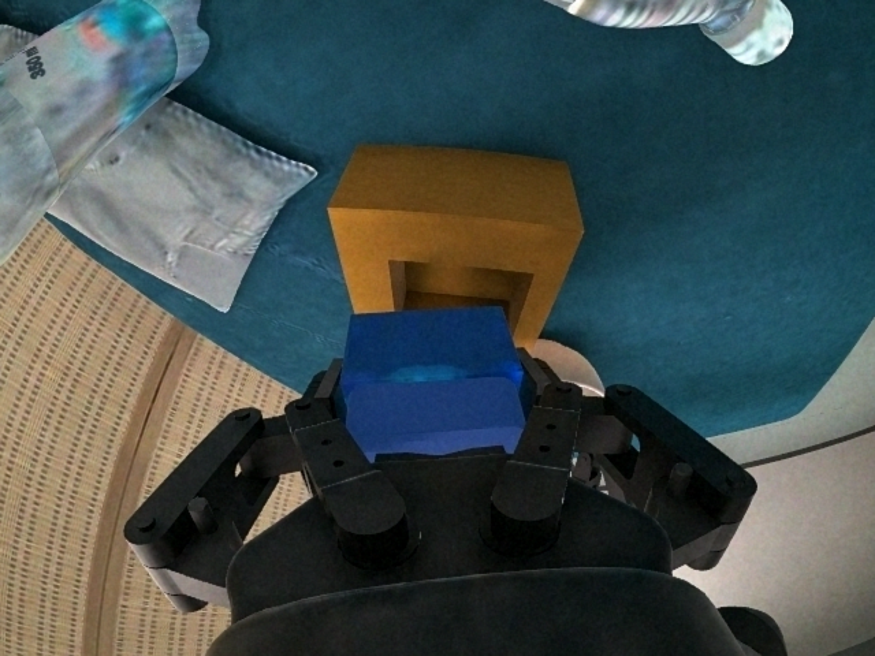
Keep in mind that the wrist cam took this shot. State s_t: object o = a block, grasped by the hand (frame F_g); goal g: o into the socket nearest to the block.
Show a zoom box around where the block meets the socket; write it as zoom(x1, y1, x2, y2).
zoom(310, 210, 620, 520)
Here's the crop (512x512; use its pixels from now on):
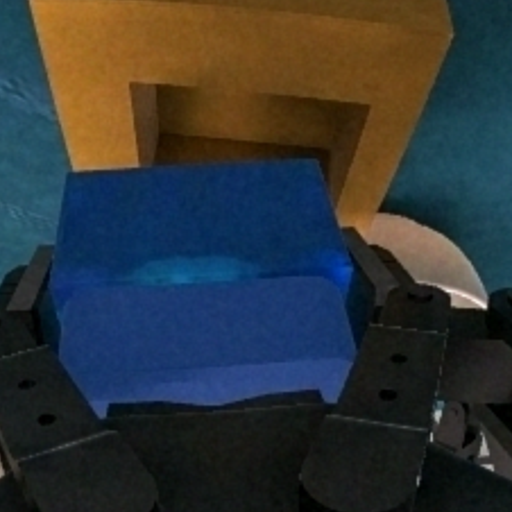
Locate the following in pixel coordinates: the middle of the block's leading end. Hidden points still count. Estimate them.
(196, 256)
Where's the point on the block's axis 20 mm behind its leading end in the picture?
(200, 312)
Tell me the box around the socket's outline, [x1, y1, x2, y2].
[128, 81, 372, 226]
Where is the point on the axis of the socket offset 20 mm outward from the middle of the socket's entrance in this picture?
(238, 218)
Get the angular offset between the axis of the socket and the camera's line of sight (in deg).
55
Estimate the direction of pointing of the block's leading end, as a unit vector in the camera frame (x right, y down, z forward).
[-0.07, -0.64, 0.77]
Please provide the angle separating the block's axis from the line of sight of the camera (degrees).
45
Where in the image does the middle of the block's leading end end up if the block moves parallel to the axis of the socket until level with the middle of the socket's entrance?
(209, 150)
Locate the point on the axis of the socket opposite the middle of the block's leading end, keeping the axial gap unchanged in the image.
(233, 268)
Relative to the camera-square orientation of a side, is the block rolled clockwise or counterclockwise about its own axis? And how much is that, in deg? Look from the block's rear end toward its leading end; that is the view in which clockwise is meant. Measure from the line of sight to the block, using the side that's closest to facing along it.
1° clockwise
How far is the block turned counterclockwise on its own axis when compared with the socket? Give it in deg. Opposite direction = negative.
+2
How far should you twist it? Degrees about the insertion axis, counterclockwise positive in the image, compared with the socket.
-2
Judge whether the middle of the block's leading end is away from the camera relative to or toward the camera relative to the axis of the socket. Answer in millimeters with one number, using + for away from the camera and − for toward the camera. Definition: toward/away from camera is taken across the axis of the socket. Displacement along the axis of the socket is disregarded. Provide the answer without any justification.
-5
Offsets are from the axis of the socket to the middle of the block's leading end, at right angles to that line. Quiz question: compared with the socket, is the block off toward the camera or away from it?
Toward it
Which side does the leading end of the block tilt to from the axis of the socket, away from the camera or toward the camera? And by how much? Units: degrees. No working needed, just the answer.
19° away
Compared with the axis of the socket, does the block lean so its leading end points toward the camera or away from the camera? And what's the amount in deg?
19° away
